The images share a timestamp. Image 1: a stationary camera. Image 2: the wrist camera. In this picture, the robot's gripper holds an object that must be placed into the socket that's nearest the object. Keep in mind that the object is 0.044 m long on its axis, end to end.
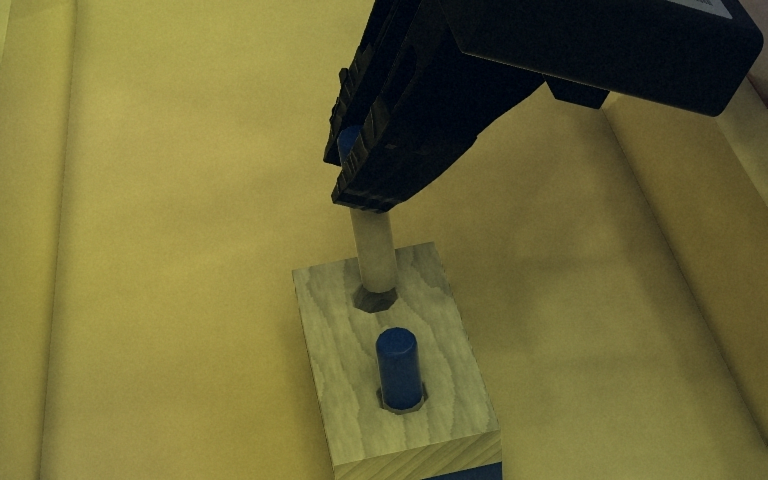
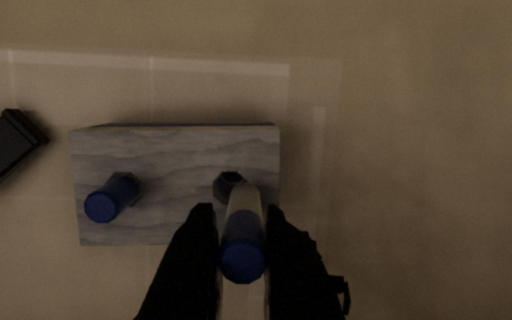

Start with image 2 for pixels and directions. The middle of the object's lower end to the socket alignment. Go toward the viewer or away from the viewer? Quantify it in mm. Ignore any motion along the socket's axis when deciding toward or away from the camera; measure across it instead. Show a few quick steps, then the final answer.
Image 2: leading end at [245, 195], socket at [230, 188]
Image 1: leading end at [380, 280], socket at [374, 295]
Let g be the gap along the axis, d the offset away from image 2's camera, and s the offset to the right in image 2
s ≈ 4.6 mm
In image 2 it looks 1.5 mm out along the axis: 0.27 g + 0.96 d - 0.08 s = 1.5
In image 1 it looks 3.4 mm out along the axis: 0.72 g + 0.69 s = 3.4
Solving: g = 0.3 mm, d = 1.9 mm
Final answer: toward, 1.9 mm
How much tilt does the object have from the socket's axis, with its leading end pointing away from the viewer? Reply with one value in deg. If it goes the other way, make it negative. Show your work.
Leading end at [245, 195]
30 mm back along its center line: [243, 233]
If it were straight, that would be at [244, 236]
The difference has a component of 3.0 px toward the viewer
At about 4.37 px/mm, that's 3.0 / 4.37 = 0.7 mm
Its rear end leans asin(0.7 / 30) = 1° that way, so its leading end points away from the viewer
Final answer: 1
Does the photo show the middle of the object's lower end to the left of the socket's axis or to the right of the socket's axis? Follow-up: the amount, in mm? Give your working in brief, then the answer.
Leading end at [245, 195], socket at [230, 188]
Gap along the axis ≈ 0.3 mm
Pushed straight in, it lands at [245, 195]
Its miss has a component of 15.0 px to the right
Scale that way ≈ 3.29 px/mm
Offset = 15.0 / 3.29 = 4.6 mm
Final answer: right, 4.6 mm
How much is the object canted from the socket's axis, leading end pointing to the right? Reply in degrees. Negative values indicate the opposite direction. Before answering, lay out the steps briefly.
Leading end at [245, 195]
30 mm back along its center line: [243, 233]
If it were straight, that would be at [244, 236]
The difference has a component of 1.4 px to the left
At about 4.63 px/mm, that's 1.4 / 4.63 = 0.3 mm
Its rear end leans asin(0.3 / 30) = 1° that way, so its leading end points to the right
Final answer: 1
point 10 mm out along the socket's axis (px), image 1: [370, 264]
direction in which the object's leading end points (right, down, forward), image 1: [0.11, 0.73, 0.67]
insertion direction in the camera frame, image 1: [0.09, 0.74, 0.66]
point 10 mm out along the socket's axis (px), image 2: [229, 198]
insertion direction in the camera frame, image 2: [-0.03, -0.19, 0.98]
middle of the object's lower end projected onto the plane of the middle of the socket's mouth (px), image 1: [380, 281]
